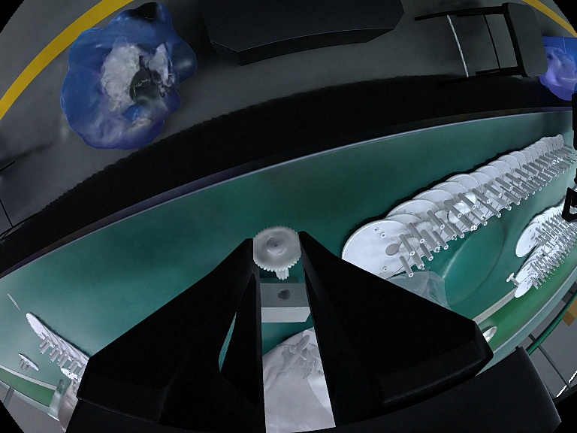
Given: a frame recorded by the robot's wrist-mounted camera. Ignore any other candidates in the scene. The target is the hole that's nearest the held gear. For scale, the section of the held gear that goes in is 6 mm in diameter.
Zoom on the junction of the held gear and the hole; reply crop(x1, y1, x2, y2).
crop(210, 230, 330, 350)
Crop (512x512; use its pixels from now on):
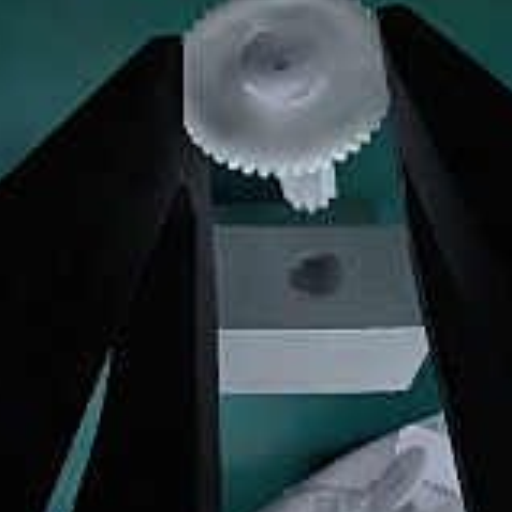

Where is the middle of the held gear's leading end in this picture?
(310, 189)

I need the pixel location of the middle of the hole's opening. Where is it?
(315, 273)

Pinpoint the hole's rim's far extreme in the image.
(319, 248)

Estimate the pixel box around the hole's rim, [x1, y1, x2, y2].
[287, 248, 343, 298]

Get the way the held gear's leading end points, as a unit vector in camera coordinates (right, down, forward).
[0.08, 0.63, 0.77]

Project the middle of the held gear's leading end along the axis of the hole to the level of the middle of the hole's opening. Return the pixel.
(293, 301)

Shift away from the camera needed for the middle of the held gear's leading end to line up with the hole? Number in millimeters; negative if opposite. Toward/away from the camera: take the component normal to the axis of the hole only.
+5

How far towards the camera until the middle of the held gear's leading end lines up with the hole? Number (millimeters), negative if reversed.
-5

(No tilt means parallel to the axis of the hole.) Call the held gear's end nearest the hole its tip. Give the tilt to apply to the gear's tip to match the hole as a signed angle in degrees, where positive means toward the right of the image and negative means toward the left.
-9°

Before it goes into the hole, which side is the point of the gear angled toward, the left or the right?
It's angled toward the right.

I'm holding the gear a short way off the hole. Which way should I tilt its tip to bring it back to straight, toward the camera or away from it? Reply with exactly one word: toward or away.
toward
